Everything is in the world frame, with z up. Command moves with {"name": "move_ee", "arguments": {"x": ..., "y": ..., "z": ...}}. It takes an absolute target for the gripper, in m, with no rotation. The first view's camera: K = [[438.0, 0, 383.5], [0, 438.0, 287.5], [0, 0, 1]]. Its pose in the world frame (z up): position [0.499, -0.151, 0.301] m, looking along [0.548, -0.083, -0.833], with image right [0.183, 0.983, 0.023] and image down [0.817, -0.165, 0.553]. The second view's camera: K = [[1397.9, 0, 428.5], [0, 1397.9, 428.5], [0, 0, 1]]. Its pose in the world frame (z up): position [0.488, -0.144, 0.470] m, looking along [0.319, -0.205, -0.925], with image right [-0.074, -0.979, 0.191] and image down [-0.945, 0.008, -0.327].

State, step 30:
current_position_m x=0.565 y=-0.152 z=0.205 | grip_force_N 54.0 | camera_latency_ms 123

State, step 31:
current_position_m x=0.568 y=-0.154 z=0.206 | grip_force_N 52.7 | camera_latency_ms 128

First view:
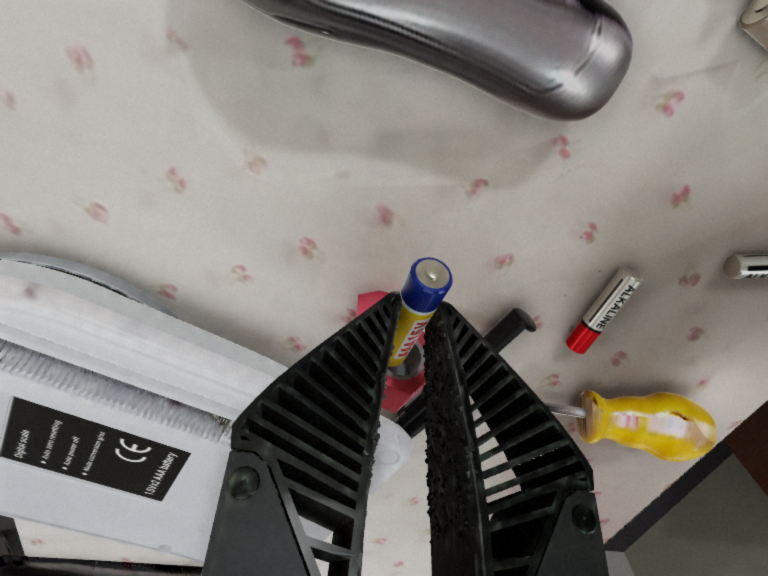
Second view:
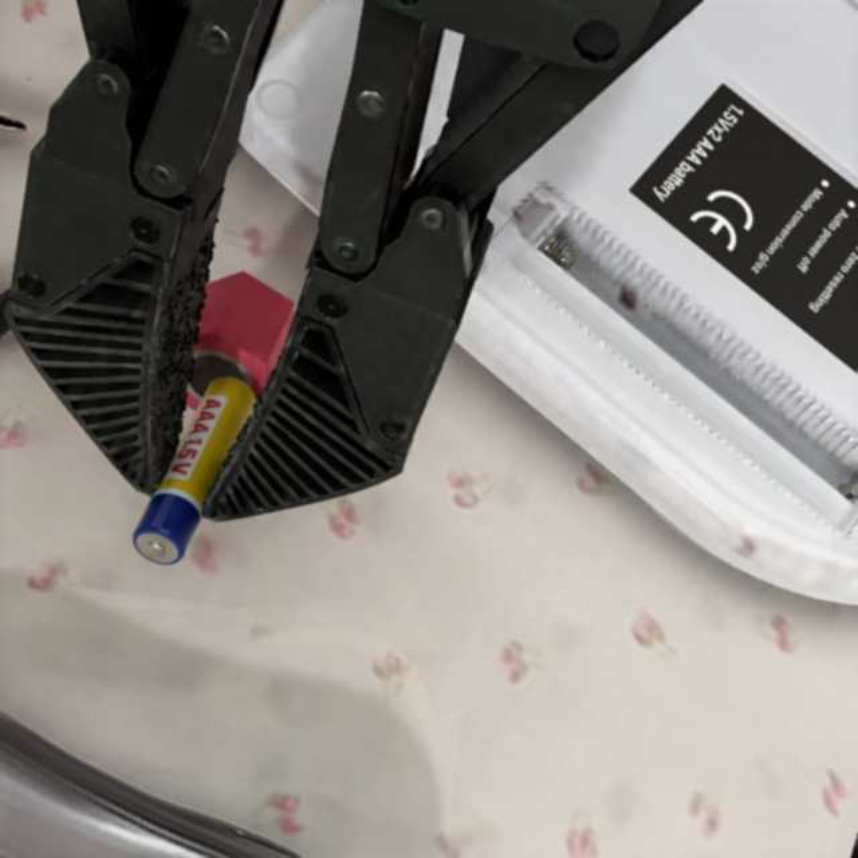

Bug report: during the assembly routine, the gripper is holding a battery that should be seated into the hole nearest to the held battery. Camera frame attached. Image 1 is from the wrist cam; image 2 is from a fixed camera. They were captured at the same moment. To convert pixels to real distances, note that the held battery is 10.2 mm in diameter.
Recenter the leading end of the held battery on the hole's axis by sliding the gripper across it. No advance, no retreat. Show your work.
Now at x=0.568 y=-0.154 z=0.206
Move by x=0.002 y=0.004 z=0.000
x: 0.568 + 0.002 = 0.570
y: -0.154 + 0.004 = -0.150
z: 0.206 + 0.000 = 0.206
Answer: {"name": "move_ee", "arguments": {"x": 0.570, "y": -0.150, "z": 0.206}}
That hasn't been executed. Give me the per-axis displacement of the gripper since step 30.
x=0.003 y=-0.002 z=0.001
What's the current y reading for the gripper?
-0.154 m
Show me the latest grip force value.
52.7 N
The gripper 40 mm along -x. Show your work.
Now at x=0.568 y=-0.154 z=0.206
Move by x=-0.040 y=0.000 z=0.000
x: 0.568 - 0.040 = 0.528
y: -0.154 + 0.000 = -0.154
z: 0.206 + 0.000 = 0.206
Answer: {"name": "move_ee", "arguments": {"x": 0.528, "y": -0.154, "z": 0.206}}
